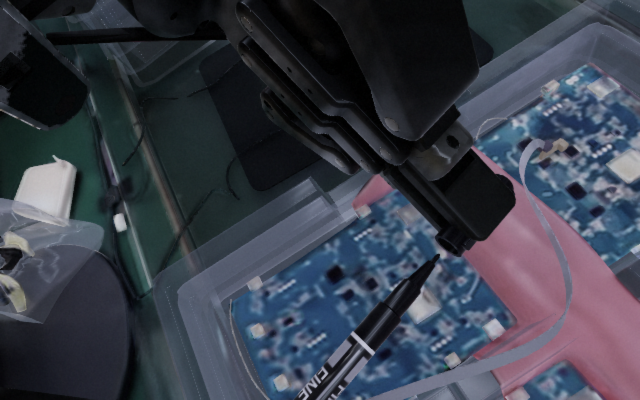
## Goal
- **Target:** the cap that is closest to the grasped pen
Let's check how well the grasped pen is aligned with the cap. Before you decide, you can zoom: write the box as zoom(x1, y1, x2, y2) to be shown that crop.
zoom(380, 210, 480, 310)
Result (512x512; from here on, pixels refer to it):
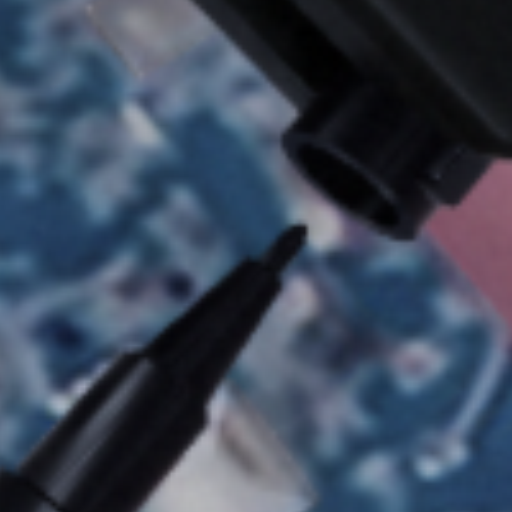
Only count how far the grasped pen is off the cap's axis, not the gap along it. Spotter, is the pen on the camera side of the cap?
No
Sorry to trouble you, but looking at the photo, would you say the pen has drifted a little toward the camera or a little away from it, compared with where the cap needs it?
away
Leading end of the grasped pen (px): (304, 225)
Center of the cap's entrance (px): (347, 185)
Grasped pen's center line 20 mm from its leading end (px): (116, 444)
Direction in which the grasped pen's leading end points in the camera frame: [0.68, -0.71, 0.18]
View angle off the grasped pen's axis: 74.0 deg
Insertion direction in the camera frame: [0.69, -0.70, 0.18]
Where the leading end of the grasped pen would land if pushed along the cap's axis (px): (338, 187)
